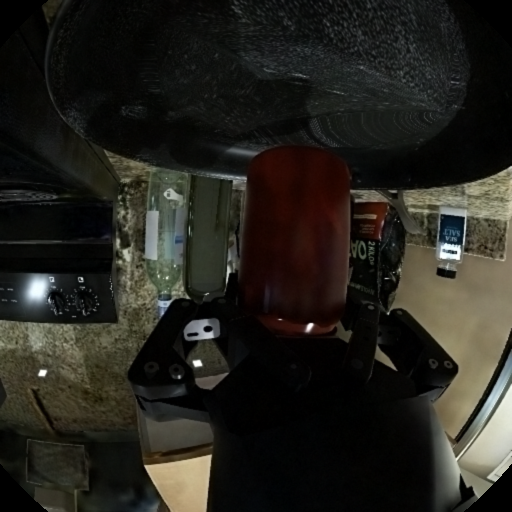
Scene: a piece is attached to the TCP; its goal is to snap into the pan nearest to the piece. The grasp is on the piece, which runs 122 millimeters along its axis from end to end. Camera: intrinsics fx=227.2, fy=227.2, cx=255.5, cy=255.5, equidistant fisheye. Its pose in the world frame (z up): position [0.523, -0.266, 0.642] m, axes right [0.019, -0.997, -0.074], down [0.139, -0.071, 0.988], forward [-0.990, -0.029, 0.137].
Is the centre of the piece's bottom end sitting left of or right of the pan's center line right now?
Right
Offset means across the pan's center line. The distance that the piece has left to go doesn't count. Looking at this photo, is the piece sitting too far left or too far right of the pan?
It's sitting too far right.
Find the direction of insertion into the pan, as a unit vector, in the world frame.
[0.00, 0.00, -1.00]
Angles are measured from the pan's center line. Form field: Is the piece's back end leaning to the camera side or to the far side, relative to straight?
The back end leans 10.6° to the camera side.
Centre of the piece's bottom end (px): (298, 167)
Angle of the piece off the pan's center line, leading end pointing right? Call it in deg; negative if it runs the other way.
-1.4
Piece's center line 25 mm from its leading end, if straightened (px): (296, 201)
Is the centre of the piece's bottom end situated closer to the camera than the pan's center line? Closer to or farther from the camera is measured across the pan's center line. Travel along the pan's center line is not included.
No
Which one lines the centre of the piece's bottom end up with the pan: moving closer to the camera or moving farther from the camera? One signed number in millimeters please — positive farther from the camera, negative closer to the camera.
-22.4
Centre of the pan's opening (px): (296, 148)
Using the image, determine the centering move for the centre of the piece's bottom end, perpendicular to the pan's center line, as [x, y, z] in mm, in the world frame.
[21.6, 6.2, 0.0]
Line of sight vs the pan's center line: 70.1°
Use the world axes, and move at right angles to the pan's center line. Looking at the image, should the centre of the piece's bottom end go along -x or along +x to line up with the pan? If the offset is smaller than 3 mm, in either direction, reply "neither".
+x
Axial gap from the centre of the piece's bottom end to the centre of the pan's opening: 6.8 mm
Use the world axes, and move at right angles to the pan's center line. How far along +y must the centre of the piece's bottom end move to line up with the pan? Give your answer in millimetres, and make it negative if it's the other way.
6.2
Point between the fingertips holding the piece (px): (286, 282)
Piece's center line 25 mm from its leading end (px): (297, 200)
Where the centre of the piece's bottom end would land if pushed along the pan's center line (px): (299, 159)
